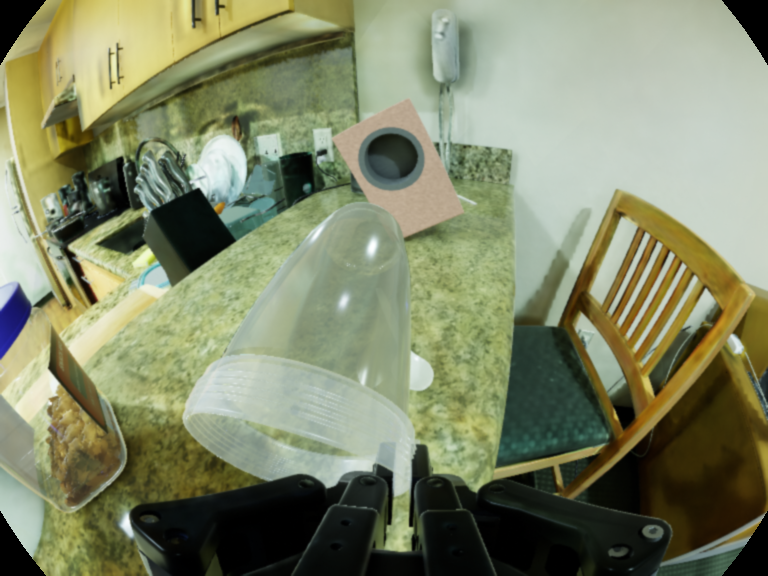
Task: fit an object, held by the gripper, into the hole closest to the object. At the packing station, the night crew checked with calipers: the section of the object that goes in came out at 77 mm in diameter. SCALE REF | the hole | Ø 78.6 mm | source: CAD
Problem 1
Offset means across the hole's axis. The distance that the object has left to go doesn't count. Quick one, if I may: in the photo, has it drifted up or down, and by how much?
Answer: Down, 24.3 mm

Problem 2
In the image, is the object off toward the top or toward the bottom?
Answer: Bottom

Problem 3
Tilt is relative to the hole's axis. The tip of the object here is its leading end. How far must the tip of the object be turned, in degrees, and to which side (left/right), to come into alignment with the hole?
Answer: 2 degrees, left

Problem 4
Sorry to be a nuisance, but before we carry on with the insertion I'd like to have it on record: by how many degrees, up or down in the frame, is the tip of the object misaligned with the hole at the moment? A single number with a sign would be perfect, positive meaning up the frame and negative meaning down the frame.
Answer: +4°

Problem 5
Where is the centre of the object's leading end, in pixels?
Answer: (364, 236)

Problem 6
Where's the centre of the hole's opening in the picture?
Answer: (391, 159)

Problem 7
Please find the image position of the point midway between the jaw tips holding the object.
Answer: (403, 462)

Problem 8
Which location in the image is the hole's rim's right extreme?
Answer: (418, 160)

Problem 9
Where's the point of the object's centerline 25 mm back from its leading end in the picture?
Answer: (358, 252)

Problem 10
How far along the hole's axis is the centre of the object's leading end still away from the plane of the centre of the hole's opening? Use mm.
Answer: Unclear from nearly end-on: roughly 176 to 223 mm. A look from the side would help.

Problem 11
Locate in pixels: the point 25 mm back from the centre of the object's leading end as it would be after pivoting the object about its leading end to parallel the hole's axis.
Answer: (359, 250)

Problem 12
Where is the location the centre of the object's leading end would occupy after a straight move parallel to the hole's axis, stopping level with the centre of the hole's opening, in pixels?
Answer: (386, 175)
